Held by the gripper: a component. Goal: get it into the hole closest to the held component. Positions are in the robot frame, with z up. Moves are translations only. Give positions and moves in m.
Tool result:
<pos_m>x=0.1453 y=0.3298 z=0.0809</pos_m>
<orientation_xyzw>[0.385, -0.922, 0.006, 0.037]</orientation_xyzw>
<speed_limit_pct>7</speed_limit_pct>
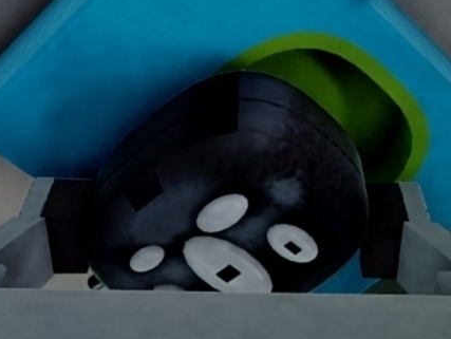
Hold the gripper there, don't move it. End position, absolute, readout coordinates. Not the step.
x=0.1453 y=0.3298 z=0.0809
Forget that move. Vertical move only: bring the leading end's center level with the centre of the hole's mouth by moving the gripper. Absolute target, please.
x=0.1453 y=0.3298 z=0.0765
